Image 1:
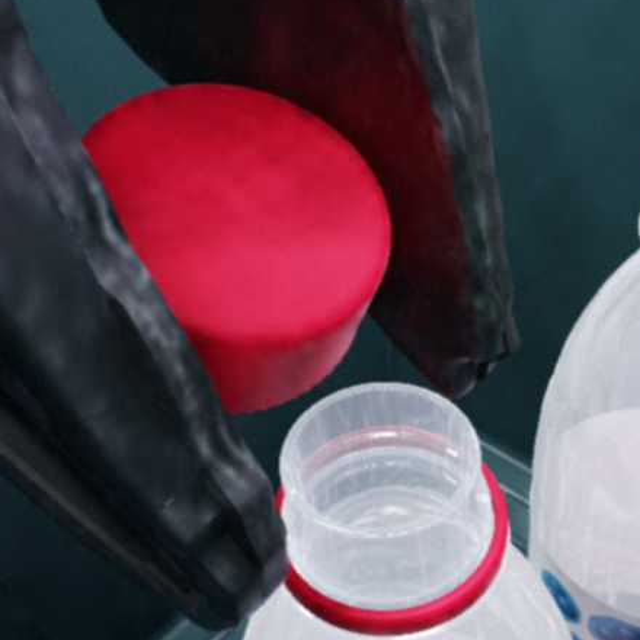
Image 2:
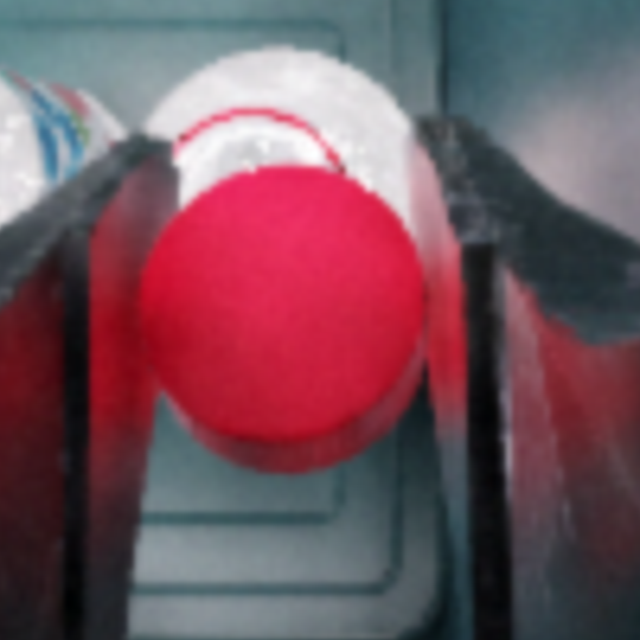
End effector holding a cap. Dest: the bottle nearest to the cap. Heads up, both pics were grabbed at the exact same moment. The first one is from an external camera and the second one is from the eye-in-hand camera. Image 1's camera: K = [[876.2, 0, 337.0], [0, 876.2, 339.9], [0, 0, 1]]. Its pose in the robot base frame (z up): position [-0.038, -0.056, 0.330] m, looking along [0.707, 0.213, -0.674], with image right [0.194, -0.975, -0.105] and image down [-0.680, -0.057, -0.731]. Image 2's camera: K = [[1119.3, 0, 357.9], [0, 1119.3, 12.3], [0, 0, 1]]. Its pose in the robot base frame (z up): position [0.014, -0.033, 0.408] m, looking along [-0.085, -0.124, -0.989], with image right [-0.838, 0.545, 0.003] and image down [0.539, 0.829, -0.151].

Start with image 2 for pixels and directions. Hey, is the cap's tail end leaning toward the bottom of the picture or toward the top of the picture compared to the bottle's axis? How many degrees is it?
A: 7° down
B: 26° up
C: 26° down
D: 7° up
B

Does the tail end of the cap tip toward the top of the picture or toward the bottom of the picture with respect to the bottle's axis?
Up

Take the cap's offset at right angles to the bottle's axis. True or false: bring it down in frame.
False

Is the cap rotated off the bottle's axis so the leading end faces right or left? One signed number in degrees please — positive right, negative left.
3

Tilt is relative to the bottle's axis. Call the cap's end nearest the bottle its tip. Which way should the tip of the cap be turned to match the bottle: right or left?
Left

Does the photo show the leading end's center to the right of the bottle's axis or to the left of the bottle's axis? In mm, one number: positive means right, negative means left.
9
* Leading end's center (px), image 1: (215, 278)
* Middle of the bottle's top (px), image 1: (378, 452)
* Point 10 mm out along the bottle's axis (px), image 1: (372, 396)
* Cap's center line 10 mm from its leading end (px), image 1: (230, 220)
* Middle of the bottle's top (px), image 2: (243, 212)
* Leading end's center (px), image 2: (292, 331)
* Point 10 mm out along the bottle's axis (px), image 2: (235, 214)
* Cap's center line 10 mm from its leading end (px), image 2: (283, 300)
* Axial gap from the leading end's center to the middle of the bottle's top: 27 mm
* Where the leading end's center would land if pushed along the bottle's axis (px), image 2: (302, 306)
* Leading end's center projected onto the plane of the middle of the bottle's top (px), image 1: (257, 443)

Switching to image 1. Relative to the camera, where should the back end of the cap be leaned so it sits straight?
Away from the camera

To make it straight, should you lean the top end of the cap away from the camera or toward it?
away

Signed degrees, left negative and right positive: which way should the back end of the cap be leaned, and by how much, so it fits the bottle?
-18°

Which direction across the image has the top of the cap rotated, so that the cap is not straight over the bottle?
Right
